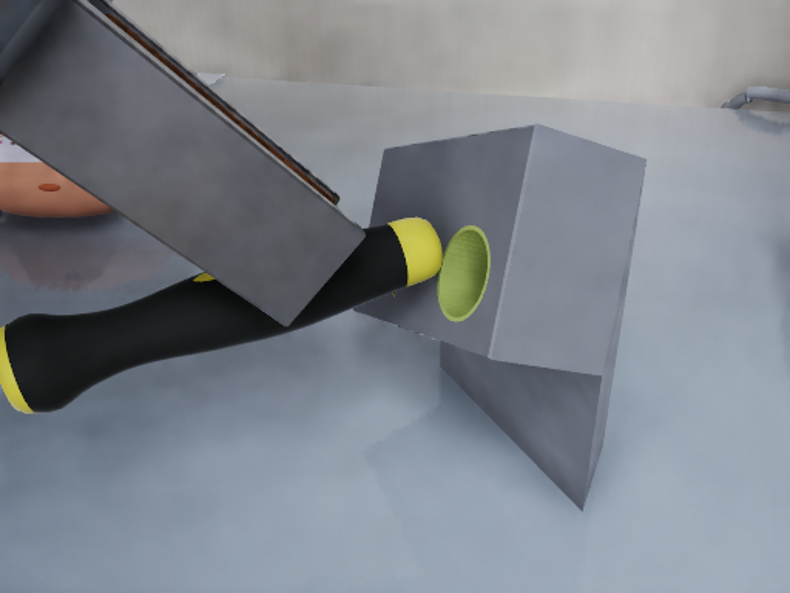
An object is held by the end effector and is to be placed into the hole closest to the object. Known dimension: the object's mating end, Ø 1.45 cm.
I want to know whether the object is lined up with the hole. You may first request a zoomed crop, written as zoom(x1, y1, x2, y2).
zoom(330, 160, 580, 410)
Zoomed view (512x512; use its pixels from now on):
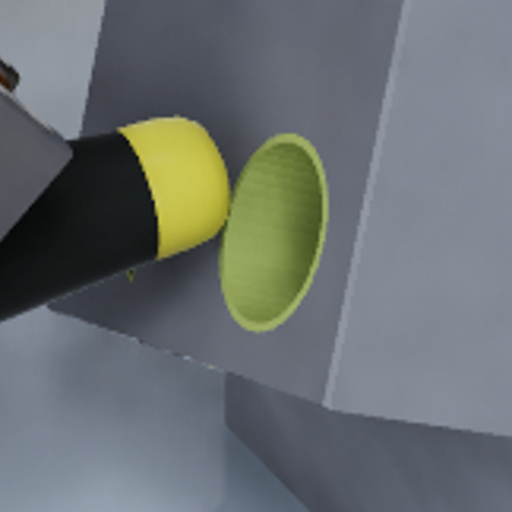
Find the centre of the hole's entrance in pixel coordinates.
(270, 232)
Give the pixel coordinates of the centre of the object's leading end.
(216, 170)
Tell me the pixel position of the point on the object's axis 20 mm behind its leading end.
(31, 226)
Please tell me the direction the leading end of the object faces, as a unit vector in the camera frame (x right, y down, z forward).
[0.92, -0.29, 0.27]
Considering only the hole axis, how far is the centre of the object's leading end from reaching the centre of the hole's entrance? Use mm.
2 mm
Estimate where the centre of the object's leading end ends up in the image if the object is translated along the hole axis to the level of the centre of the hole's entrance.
(230, 173)
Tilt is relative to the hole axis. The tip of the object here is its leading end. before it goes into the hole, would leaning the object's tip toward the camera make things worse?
yes
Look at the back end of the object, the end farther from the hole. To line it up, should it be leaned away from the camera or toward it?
Toward it
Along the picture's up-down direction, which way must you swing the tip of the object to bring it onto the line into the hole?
Downward
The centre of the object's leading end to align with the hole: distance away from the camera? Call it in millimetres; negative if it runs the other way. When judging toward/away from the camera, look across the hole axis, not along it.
-10
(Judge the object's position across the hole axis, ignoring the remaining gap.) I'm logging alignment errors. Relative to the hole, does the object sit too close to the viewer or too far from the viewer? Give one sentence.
It sits too far from the viewer.
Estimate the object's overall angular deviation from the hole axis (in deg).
28 degrees
